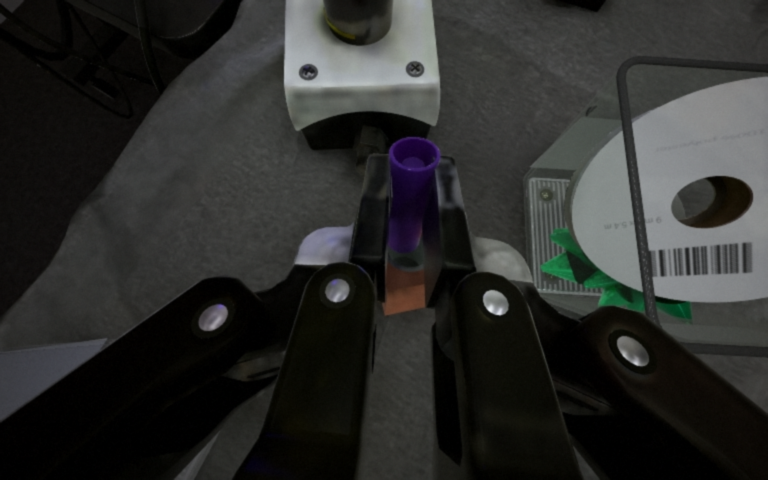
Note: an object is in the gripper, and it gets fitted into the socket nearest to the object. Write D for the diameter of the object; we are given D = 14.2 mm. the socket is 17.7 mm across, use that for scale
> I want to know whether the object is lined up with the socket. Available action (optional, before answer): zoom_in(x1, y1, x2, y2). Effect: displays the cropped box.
zoom_in(320, 120, 540, 340)
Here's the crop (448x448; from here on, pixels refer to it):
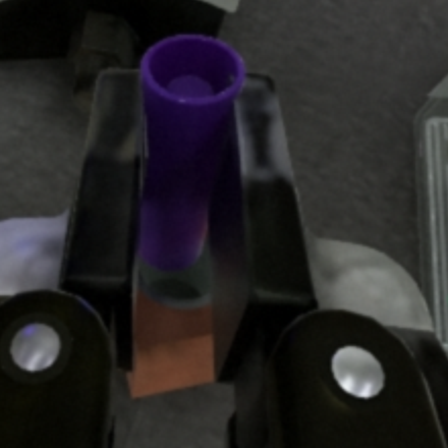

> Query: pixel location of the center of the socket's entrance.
(179, 265)

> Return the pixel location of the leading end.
(168, 242)

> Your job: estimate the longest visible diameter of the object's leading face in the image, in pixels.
67 px

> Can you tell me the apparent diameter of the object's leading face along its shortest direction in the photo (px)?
57 px

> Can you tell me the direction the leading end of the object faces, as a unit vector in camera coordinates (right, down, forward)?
[0.00, 0.51, 0.86]

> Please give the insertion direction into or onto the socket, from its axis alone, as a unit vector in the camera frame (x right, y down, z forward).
[-0.05, 0.64, 0.77]

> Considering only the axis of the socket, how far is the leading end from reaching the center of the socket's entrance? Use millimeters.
4.3 mm

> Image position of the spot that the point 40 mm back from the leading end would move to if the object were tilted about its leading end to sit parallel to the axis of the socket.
(198, 67)

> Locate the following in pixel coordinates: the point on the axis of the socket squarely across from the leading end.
(182, 252)

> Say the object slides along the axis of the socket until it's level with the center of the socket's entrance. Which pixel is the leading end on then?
(166, 254)

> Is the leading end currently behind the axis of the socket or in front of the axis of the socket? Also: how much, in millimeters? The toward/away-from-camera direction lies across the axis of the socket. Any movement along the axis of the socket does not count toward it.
Behind, 2.1 mm

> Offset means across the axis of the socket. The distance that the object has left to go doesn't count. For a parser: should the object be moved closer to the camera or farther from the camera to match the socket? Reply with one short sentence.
It should be moved closer to the camera.

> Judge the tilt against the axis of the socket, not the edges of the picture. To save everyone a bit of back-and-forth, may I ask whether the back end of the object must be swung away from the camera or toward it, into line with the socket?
Away

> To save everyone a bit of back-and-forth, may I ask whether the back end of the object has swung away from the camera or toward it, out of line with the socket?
Toward

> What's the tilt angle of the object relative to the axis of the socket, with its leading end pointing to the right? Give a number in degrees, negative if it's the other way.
1

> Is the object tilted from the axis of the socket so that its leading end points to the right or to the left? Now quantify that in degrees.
Right, 1 degree
